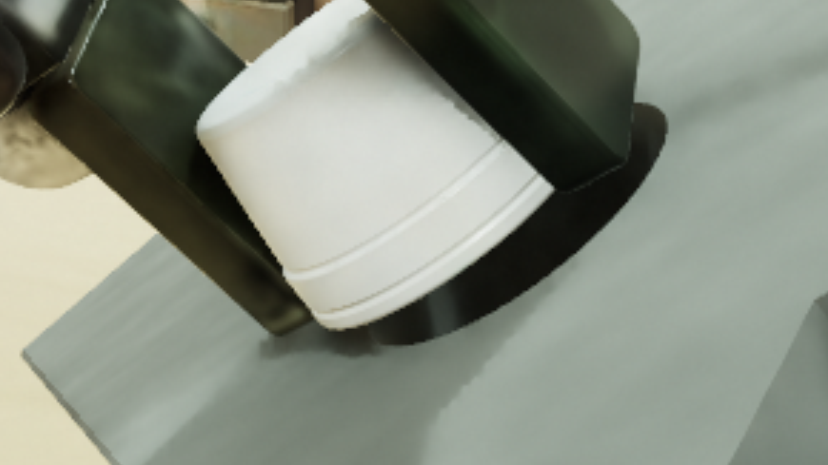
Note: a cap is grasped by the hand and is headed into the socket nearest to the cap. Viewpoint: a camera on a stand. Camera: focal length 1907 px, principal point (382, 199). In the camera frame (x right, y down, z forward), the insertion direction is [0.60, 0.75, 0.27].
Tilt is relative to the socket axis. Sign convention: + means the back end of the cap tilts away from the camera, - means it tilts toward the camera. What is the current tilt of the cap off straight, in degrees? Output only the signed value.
+3

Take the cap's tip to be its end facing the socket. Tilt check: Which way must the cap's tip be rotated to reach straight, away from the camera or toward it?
The tip must be rotated 3° away from the camera.
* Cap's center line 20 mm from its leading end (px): (332, 64)
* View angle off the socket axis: 71°
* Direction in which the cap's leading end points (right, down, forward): [0.59, 0.78, 0.22]
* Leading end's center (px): (453, 223)
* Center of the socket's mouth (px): (512, 220)
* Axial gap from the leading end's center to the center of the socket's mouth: 3.4 mm
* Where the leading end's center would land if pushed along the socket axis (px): (472, 248)
